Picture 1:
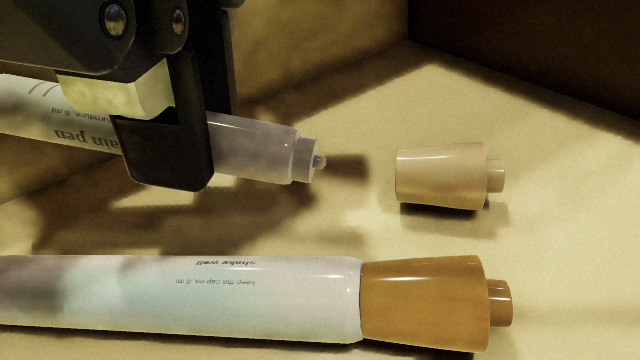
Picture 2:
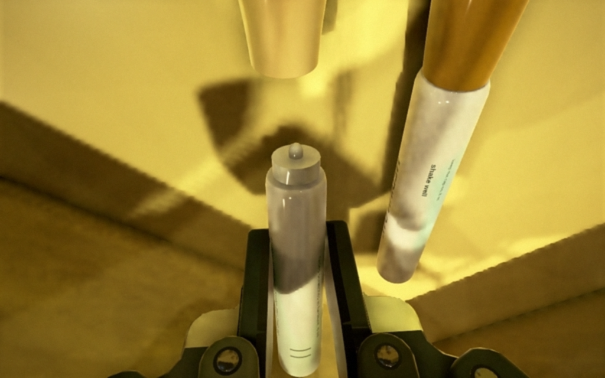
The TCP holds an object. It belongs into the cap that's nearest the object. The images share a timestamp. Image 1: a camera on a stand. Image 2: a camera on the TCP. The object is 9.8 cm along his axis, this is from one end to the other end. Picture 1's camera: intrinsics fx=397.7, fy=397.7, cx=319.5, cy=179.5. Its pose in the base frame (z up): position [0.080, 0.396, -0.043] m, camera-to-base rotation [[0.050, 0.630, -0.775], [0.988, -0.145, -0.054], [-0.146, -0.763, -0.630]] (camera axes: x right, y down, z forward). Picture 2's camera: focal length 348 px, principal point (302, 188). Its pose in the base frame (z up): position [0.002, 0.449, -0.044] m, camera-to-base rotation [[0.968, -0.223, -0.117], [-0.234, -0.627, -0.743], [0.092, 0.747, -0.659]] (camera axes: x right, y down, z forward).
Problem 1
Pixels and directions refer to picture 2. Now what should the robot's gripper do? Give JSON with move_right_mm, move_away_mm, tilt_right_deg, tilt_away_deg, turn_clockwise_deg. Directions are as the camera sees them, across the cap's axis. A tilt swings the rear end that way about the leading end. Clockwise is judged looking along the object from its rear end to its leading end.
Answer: {"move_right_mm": -2.1, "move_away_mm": 5.4, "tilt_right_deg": 0, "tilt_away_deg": 13, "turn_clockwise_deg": 0}
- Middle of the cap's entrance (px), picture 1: (396, 175)
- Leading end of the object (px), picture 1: (326, 163)
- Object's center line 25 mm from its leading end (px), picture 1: (239, 147)
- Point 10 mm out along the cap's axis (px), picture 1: (360, 175)
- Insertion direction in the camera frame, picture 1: [0.97, 0.01, -0.24]
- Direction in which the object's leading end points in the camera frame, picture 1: [0.98, 0.18, -0.10]
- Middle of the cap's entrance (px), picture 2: (284, 61)
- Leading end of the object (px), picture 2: (295, 143)
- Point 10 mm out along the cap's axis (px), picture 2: (286, 100)
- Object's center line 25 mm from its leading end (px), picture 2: (297, 220)
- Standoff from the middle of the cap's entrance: 18.8 mm
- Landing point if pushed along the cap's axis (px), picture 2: (294, 74)
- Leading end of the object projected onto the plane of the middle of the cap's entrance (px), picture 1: (395, 163)
